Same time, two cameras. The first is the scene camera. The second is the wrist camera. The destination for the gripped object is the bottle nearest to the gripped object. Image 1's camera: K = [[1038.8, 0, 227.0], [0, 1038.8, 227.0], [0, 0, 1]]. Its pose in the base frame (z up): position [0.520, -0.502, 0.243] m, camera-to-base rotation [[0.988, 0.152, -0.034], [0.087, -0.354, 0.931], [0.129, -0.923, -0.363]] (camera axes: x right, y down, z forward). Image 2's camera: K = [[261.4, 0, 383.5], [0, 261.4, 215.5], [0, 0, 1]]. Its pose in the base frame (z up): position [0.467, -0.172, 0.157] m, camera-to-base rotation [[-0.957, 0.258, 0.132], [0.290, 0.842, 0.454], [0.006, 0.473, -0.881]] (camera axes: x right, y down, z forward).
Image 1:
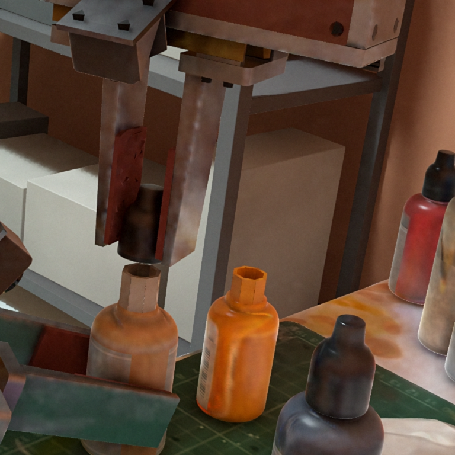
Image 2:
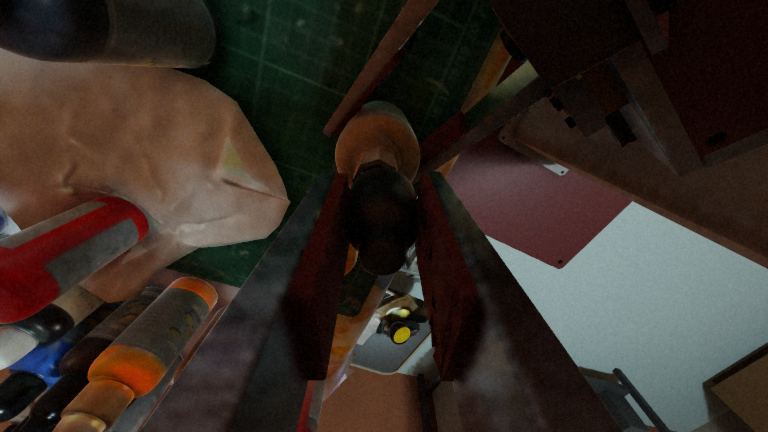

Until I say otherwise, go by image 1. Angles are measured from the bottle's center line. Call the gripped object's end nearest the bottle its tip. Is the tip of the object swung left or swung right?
It's swung left.

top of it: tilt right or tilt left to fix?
left

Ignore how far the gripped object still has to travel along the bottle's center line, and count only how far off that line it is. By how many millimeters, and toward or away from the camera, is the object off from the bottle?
3 mm away from the camera.

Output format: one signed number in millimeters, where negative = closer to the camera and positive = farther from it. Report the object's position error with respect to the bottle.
3

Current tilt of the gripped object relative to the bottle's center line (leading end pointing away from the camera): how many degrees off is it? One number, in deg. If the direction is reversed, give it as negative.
-5

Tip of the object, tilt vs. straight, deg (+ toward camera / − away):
5°
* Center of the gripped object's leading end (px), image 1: [142, 255]
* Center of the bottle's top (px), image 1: [141, 270]
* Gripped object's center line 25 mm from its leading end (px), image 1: [151, 192]
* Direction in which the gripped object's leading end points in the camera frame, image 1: [-0.17, 0.95, 0.28]
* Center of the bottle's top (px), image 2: [376, 182]
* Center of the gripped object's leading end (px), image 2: [382, 197]
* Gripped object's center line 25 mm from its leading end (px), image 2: [381, 253]
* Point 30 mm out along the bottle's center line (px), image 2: [374, 234]
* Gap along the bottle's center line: 5 mm
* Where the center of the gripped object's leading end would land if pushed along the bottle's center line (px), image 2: [382, 190]
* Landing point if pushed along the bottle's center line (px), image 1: [140, 267]

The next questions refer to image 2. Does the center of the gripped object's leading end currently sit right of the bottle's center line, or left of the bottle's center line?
Right

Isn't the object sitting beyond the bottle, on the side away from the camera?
Yes

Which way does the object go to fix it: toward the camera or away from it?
Toward the camera, 3 mm.
